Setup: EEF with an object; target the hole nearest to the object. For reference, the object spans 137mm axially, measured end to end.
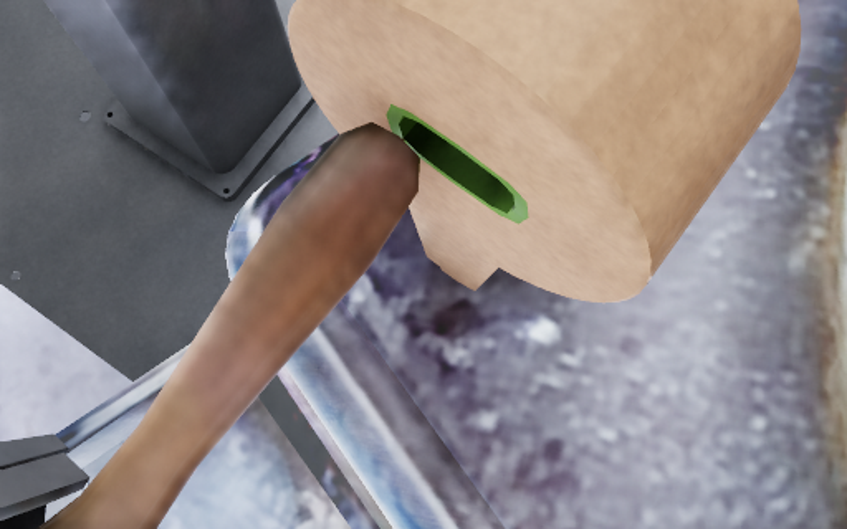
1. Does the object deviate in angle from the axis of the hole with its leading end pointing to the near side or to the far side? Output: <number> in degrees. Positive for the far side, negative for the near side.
-16

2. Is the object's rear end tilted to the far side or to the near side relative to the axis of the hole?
far side

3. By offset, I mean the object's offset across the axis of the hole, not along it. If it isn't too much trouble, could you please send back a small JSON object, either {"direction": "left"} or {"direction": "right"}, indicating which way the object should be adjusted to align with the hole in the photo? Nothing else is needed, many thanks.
{"direction": "right"}
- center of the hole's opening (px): (456, 165)
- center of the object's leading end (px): (399, 135)
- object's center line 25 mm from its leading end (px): (315, 248)
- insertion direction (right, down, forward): [0.61, -0.76, 0.24]
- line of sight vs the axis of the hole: 70°
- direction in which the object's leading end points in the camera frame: [0.60, -0.80, -0.04]
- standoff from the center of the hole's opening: 2 mm
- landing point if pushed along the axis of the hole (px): (406, 126)
